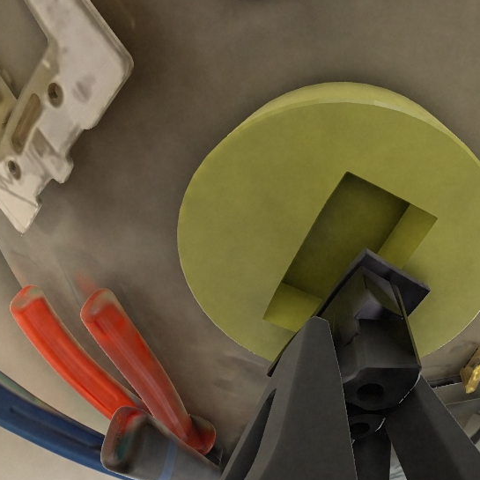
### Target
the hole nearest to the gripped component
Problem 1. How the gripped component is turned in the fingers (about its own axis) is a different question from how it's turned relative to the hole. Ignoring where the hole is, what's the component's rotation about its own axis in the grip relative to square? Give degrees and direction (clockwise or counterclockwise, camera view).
7° clockwise

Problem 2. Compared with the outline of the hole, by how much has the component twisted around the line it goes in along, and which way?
Clockwise, 7°.

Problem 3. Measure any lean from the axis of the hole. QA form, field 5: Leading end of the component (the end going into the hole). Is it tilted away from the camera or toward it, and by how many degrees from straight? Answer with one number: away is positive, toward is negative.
8°

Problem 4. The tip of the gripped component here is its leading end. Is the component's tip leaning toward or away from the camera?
It's leaning away from the camera.

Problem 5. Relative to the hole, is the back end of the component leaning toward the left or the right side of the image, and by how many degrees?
Toward the right side, 6 degrees

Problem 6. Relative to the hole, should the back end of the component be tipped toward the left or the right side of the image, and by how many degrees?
Toward the left side, 6 degrees

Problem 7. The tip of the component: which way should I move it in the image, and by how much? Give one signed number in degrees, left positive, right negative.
-6°

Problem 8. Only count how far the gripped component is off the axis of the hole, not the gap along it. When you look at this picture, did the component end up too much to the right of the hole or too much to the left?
right

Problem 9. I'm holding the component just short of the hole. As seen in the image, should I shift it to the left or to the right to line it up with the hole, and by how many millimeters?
To the left, 0.7 mm

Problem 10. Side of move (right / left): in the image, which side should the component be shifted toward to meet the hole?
Left

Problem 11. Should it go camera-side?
Yes.

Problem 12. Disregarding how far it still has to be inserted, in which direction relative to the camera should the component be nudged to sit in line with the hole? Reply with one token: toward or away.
toward

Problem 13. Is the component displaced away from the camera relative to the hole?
Yes
